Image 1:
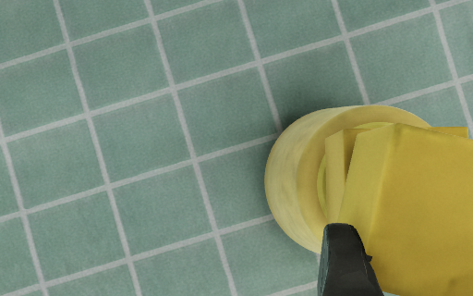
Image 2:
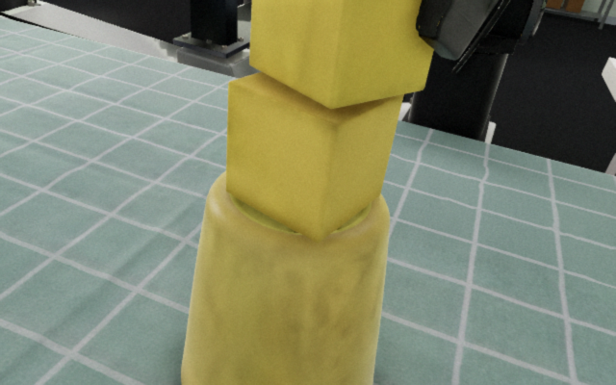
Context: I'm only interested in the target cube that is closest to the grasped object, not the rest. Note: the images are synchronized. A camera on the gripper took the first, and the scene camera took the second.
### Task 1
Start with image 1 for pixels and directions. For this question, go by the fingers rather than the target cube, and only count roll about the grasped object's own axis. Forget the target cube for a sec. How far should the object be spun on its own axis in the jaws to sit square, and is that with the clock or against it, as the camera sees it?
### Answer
12 degrees against the clock
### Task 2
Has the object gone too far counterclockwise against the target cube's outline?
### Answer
No
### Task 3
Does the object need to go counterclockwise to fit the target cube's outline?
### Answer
Yes
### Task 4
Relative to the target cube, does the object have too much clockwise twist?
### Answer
Yes.
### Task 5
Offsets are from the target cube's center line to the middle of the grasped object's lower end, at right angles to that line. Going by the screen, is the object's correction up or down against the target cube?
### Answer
The correction is up on the screen.
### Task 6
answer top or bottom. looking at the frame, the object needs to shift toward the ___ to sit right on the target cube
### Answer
top
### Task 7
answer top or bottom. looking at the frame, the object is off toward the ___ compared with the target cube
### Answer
bottom
